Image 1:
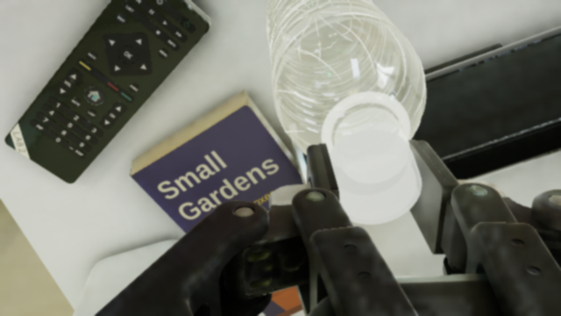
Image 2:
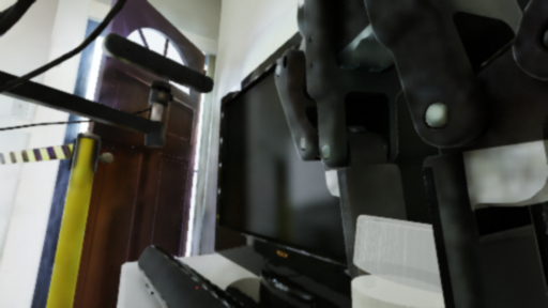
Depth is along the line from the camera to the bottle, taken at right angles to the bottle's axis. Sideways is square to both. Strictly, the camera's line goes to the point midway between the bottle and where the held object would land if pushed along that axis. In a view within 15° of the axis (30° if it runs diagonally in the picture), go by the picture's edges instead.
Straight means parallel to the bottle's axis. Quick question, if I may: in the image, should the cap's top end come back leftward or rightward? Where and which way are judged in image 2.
It should come back 6° leftward.
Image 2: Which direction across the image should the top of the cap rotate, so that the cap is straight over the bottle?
Left
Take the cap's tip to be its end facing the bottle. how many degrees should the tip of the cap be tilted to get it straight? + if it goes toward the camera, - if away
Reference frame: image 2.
-3°
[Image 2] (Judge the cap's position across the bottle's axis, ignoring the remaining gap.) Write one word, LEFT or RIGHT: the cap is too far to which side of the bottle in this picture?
RIGHT
